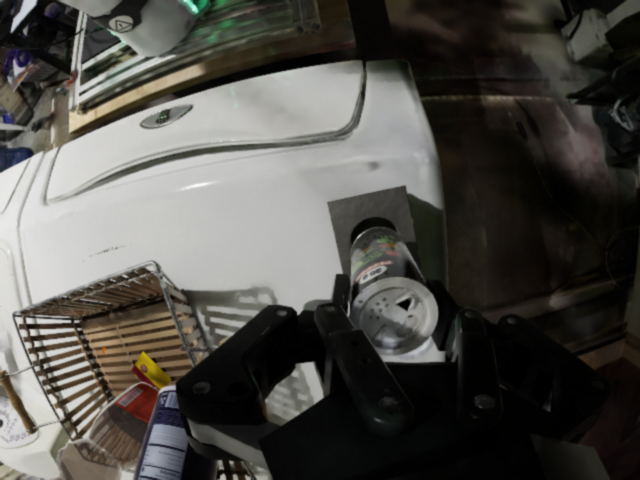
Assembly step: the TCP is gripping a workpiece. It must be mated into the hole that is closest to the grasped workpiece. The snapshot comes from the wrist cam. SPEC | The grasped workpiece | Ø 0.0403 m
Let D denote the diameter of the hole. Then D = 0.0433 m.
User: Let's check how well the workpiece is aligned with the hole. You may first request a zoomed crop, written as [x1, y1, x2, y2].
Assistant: [310, 190, 460, 340]
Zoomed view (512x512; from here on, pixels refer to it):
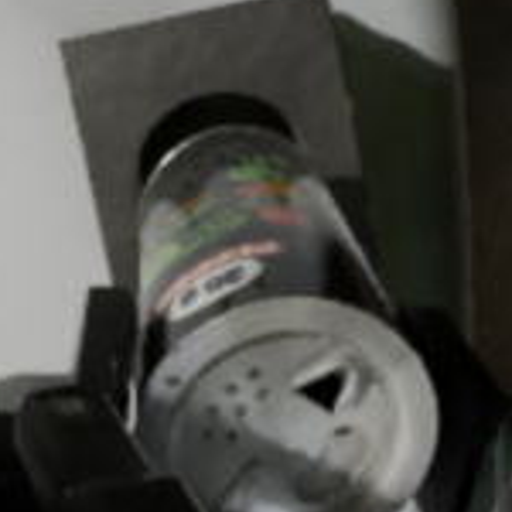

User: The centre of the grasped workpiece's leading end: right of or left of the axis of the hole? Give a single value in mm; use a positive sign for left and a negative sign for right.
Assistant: -1.1

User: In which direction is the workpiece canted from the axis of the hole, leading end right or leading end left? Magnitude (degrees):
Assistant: 2 deg left

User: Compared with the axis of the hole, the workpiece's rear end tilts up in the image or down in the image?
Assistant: down

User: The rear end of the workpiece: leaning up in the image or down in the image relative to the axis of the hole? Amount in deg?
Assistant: 9 deg down

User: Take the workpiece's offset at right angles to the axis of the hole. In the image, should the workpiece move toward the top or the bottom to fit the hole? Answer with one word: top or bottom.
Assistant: top

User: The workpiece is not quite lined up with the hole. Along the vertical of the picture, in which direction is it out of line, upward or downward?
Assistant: Downward
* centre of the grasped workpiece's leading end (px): [235, 219]
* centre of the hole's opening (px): [225, 184]
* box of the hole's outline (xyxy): [133, 92, 315, 273]
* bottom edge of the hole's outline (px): [222, 274]
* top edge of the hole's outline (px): [226, 92]
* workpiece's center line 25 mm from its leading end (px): [245, 261]
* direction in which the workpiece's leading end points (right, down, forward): [0.10, -0.27, 0.96]

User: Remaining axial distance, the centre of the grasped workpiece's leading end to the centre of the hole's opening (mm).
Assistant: Can't tell exactly from nearly end-on: about 10 to 36 mm. A side view would settle it.
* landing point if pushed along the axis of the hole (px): [229, 197]
